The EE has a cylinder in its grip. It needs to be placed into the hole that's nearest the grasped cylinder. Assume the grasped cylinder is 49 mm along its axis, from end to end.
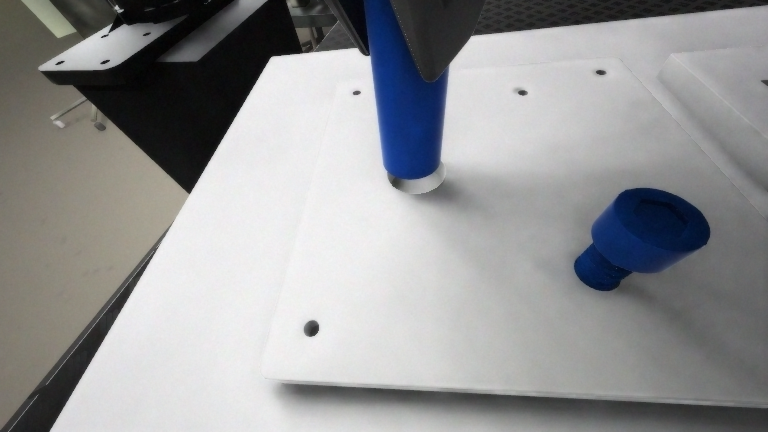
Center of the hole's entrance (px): (416, 171)
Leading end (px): (411, 160)
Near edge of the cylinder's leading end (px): (412, 181)
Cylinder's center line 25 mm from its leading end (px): (410, 66)
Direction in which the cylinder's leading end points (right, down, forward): [0.09, 0.61, 0.78]
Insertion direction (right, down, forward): [0.12, 0.58, 0.81]
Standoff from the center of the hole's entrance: 5.8 mm
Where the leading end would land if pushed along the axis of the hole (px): (412, 175)
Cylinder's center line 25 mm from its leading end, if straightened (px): (406, 69)
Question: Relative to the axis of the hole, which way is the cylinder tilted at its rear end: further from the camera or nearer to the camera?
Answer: Further
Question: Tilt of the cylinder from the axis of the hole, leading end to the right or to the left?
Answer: Left
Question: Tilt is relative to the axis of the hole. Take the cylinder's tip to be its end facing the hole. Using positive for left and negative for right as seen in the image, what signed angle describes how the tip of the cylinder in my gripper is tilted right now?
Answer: 2°
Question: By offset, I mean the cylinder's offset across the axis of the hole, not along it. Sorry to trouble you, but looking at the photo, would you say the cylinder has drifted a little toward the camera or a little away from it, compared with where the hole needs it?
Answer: toward
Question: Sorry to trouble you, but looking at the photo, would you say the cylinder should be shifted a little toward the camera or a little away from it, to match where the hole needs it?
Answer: away
